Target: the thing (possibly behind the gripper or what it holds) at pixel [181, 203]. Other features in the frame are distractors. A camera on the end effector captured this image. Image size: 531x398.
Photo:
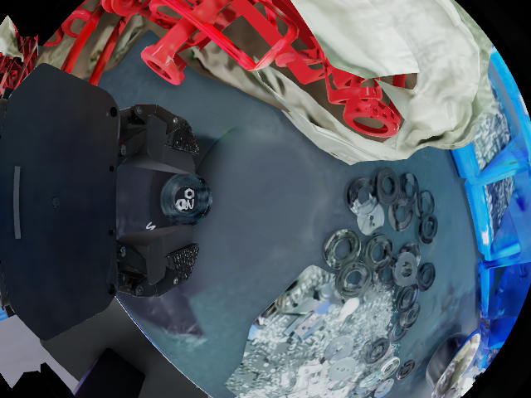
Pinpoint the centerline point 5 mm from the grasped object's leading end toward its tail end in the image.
(185, 199)
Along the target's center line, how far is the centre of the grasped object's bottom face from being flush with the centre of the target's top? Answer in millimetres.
Can't tell exactly from nearly end-on: roughly 0 to 13 mm. A look from the side would help.
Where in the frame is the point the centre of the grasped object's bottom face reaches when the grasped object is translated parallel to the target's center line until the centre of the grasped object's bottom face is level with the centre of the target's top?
(187, 199)
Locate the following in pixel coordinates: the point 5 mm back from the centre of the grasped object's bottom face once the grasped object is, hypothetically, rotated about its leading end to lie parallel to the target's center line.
(185, 199)
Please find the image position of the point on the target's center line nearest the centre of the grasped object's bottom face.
(180, 203)
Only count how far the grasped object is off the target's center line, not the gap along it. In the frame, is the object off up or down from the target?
up
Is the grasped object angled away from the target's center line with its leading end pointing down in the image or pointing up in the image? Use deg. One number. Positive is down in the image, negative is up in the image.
0
